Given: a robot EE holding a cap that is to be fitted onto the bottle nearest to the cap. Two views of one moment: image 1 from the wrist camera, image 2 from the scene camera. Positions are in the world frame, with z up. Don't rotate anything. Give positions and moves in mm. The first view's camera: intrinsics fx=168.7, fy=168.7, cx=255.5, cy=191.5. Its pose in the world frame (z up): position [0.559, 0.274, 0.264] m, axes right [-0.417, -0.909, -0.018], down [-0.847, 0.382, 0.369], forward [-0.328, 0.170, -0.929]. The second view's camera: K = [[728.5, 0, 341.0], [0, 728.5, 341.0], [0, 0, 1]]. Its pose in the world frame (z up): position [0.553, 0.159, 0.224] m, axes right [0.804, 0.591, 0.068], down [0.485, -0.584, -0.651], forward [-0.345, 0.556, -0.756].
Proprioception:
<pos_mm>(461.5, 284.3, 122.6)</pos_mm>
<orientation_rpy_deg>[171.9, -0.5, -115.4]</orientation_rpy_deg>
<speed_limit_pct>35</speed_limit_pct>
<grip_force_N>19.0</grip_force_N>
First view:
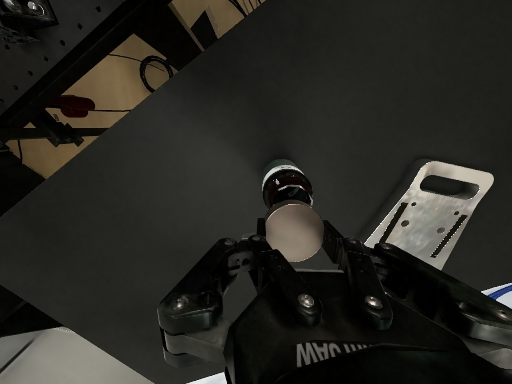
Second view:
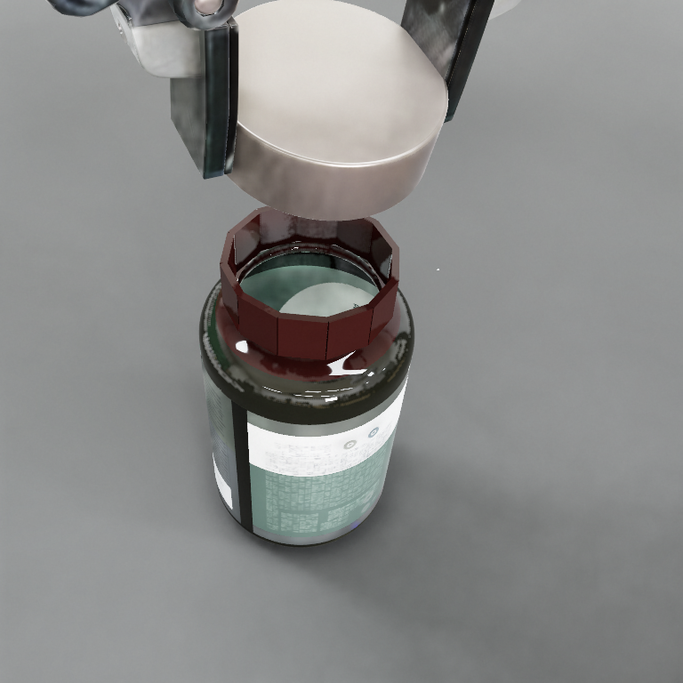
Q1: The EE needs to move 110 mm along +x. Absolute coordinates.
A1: (571.5, 284.3, 122.6)
